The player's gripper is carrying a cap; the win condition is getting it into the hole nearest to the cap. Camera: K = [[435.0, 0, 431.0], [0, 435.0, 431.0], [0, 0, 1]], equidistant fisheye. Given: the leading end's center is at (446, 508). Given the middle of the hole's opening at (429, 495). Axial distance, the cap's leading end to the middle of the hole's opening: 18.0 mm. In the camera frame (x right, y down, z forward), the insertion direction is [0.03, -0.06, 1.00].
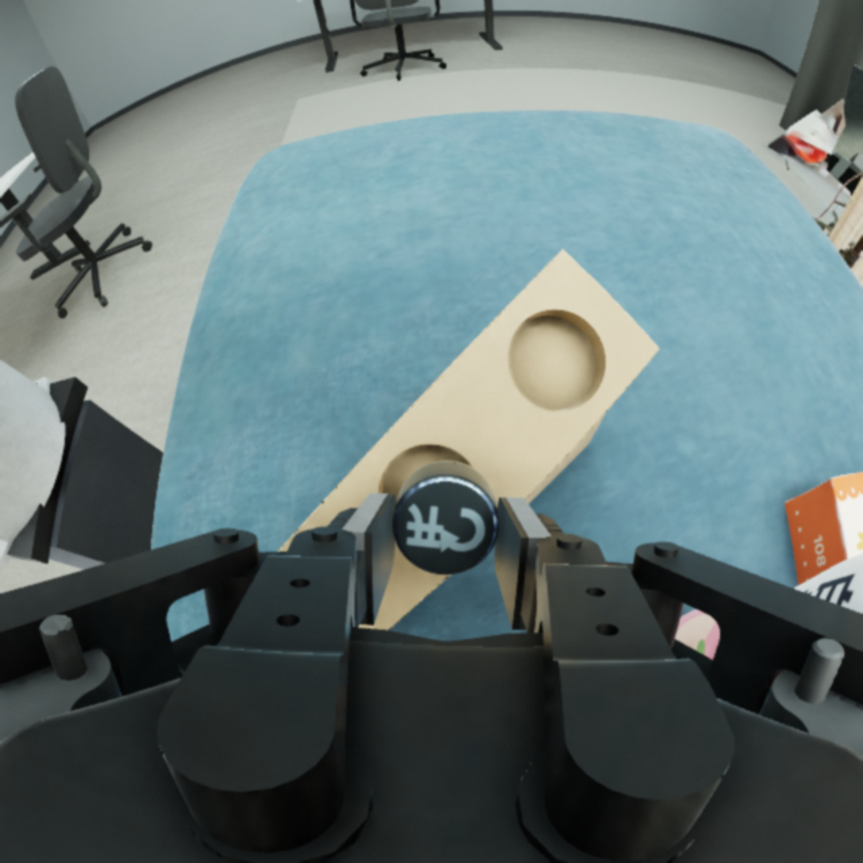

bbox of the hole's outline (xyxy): [378, 444, 481, 544]
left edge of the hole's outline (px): (378, 495)
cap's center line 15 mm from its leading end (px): (445, 523)
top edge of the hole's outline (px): (429, 444)
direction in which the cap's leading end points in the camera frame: [0.04, -0.11, 0.99]
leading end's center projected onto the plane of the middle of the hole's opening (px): (445, 496)
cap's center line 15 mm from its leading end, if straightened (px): (446, 521)

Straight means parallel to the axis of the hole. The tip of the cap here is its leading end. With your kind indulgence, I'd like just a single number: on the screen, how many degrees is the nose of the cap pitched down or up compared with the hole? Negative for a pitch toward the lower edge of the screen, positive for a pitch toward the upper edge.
+3°
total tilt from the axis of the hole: 3°
